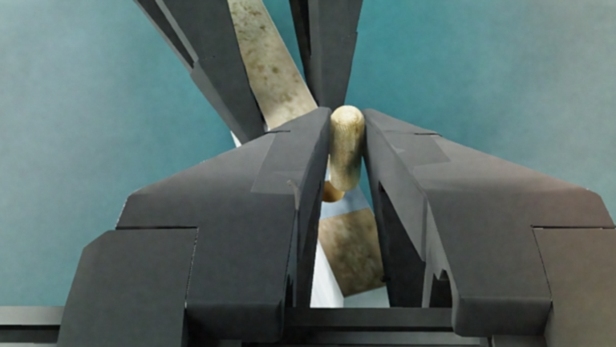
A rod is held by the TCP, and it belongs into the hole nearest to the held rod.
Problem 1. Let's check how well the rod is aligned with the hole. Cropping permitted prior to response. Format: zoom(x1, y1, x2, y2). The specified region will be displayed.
zoom(230, 30, 410, 210)
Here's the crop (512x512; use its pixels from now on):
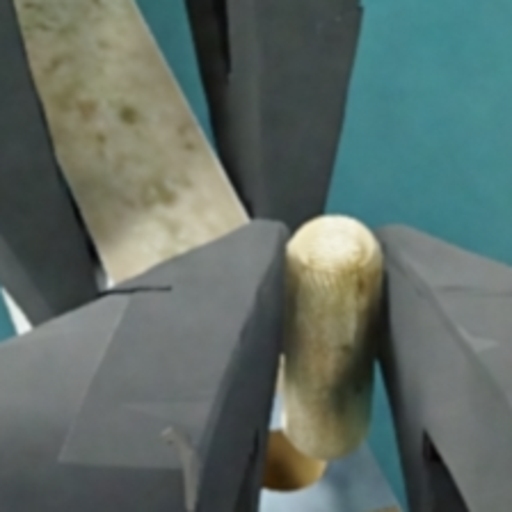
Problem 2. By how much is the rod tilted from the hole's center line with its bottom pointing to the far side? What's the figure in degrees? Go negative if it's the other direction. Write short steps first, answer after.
If it were straight, the rod would be seen about 44° from end-on
It's seen about 38° from end-on
Its rear end leans 44 - 38 = 6° to the near side, so its bottom points to the far side
=> 6
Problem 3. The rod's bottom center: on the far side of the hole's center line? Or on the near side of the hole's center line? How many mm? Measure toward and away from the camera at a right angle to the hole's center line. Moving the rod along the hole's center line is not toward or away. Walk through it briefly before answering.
Bottom at (326, 433), hole at (282, 460)
Gap along the axis ≈ 3.8 mm
Pushed straight in, it lands at (324, 462)
Its miss has a component of 0.0 px to the near side
Scale that way ≈ 7.89 px/mm
Offset = 0.0 / 7.89 = 0.0 mm
=> 0.0 mm
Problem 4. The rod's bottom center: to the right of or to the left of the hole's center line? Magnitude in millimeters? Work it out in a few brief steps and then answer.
Bottom at (326, 433), hole at (282, 460)
Gap along the axis ≈ 3.8 mm
Pushed straight in, it lands at (324, 462)
Its miss has a component of 41.9 px right
Scale that way ≈ 10.9 px/mm
Offset = 41.9 / 10.9 = 3.8 mm
=> Right, 3.8 mm
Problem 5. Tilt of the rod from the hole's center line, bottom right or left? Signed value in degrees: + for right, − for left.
0
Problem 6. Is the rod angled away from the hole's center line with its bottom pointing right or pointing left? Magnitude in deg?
0 degrees
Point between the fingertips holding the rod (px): (332, 247)
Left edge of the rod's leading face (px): (282, 431)
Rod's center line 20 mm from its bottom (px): (332, 284)
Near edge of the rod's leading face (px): (325, 468)
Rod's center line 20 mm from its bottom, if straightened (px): (334, 265)
